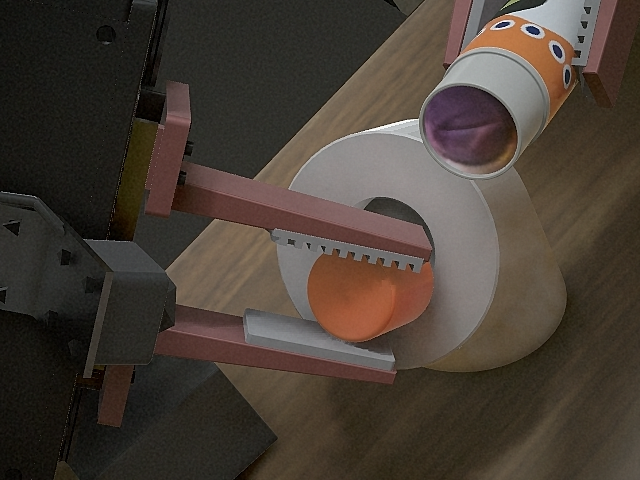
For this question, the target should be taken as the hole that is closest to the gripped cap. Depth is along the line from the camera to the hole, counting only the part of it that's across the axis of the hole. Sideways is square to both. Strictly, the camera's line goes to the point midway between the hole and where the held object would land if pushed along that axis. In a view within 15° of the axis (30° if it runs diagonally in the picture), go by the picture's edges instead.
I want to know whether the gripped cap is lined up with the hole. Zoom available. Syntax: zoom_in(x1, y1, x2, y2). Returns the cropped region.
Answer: zoom_in(310, 160, 600, 450)
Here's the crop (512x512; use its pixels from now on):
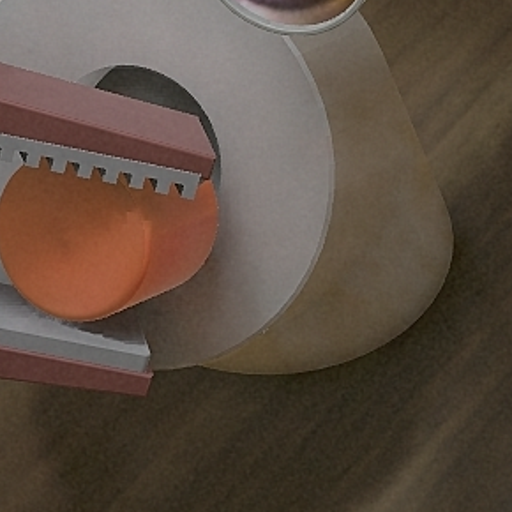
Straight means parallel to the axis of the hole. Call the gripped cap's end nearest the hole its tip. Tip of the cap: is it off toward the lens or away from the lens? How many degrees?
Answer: Toward the lens, 3°
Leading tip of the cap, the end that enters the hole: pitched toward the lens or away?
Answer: Toward the lens
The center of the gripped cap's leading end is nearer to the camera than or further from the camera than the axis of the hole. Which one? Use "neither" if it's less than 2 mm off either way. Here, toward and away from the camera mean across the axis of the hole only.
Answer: neither
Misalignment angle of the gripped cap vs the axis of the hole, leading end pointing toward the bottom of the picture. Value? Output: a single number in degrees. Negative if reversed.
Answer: 2
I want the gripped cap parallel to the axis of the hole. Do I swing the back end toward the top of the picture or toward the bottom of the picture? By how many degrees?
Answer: down, 2 degrees
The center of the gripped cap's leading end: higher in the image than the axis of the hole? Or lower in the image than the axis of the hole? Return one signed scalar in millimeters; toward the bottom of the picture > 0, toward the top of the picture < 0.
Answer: 7
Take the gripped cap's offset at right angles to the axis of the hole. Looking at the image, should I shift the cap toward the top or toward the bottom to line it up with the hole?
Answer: Shift it toward the top of the image.
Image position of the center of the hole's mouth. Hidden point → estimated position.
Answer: (130, 162)
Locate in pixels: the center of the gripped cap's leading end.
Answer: (140, 208)
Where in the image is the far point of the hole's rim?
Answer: (51, 198)
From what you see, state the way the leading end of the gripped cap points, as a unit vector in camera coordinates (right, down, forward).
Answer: [0.48, -0.16, 0.86]
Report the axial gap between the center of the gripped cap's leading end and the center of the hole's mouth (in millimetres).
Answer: 5 mm
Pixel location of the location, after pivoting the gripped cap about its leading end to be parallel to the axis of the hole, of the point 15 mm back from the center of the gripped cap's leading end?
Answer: (102, 226)
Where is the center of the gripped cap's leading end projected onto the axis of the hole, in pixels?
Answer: (118, 167)
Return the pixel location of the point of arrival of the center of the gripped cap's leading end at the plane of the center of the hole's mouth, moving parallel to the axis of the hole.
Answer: (151, 203)
